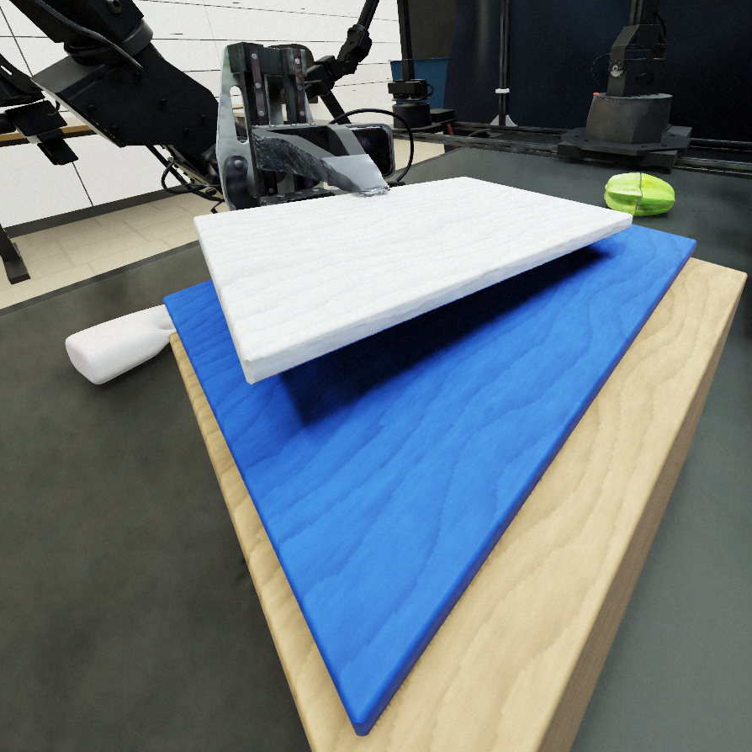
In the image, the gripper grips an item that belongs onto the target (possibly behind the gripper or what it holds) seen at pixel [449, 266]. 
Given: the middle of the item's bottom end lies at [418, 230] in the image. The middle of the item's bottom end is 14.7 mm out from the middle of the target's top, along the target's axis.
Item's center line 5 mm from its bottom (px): [417, 217]
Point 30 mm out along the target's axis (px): [445, 193]
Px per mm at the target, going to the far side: 1.4
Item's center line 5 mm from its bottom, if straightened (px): [417, 218]
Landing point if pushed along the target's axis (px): [420, 263]
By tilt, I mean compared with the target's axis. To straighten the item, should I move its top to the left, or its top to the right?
Top to the left
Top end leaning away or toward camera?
away
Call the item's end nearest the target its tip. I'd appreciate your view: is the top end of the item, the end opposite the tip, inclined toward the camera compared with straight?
No
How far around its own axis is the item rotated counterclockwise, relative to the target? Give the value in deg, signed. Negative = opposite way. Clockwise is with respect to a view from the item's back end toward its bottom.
-7
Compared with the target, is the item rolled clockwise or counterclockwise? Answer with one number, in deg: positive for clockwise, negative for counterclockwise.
7
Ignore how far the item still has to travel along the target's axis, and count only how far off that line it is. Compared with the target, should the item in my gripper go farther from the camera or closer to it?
It should go closer to the camera.
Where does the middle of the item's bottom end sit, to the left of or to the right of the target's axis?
Left
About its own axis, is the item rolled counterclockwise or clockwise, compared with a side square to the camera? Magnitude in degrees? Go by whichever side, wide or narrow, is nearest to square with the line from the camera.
Counterclockwise, 34°
